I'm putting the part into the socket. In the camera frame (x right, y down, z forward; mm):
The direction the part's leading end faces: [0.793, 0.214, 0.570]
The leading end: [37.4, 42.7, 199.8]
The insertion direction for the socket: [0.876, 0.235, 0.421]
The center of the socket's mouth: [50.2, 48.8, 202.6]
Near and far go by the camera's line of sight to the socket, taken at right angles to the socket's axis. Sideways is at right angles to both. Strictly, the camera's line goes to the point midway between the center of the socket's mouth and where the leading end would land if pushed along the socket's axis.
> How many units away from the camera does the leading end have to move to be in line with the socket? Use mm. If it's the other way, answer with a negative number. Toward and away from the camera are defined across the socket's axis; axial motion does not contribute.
-2.8
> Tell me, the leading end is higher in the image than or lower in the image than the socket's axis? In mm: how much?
Higher, 3.2 mm
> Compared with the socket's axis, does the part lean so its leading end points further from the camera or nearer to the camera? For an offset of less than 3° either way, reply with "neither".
Further
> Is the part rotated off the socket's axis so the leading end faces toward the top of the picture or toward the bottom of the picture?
Up
